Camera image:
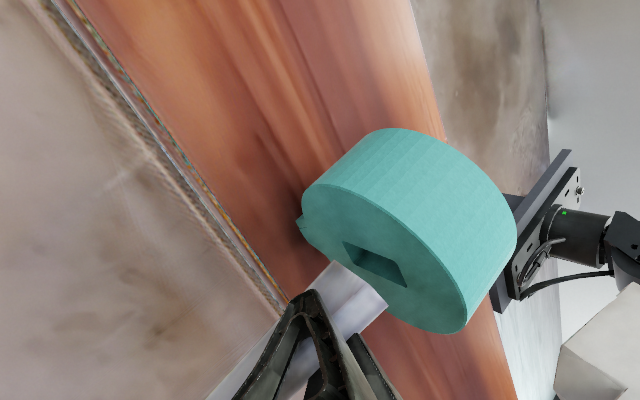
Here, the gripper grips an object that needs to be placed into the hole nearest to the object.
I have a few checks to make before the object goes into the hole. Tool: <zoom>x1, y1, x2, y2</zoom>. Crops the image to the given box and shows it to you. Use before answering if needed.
<zoom>230, 180, 440, 390</zoom>
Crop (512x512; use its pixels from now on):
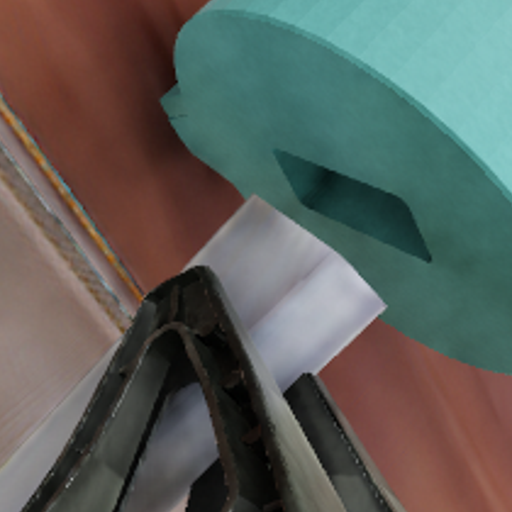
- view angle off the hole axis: 68.0°
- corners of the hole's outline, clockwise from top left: [268, 145], [405, 199], [435, 266], [301, 205]
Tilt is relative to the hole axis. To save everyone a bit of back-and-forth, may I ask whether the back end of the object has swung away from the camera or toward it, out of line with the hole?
Away
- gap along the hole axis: 12 mm
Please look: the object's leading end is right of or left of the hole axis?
right
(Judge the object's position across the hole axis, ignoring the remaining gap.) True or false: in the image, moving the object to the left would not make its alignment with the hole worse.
True
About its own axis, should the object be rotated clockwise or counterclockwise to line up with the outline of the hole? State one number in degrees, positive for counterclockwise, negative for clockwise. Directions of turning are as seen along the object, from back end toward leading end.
-9.3
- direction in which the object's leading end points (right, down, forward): [0.69, -0.70, 0.18]
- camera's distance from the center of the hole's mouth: 17.9 cm
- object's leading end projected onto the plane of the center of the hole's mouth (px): [354, 201]
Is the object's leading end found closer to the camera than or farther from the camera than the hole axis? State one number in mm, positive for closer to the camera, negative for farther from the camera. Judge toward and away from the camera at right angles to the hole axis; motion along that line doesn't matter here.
3
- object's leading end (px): [315, 246]
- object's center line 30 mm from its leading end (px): [205, 369]
